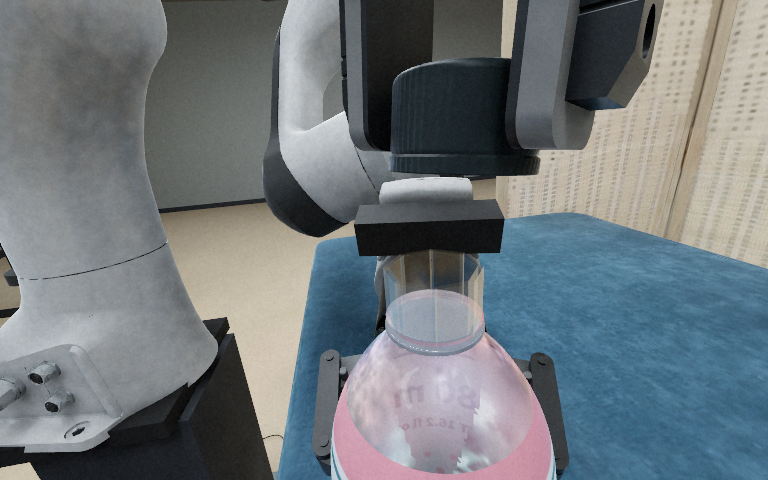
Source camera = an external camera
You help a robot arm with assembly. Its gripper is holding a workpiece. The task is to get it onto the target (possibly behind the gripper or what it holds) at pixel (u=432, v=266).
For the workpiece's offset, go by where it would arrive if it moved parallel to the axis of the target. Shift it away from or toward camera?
Away
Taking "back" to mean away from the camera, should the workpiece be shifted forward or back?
back
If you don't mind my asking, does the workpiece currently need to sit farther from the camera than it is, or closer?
farther
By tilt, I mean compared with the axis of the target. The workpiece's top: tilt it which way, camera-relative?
Toward the camera.
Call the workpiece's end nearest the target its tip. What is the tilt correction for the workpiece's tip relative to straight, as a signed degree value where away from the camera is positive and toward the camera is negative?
+5°
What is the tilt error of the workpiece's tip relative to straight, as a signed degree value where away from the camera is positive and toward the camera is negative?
-5°
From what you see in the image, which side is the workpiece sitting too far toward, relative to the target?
The right
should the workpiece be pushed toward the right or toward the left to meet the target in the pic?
toward the left
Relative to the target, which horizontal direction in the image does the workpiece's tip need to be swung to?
Right
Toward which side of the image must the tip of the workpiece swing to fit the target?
Right
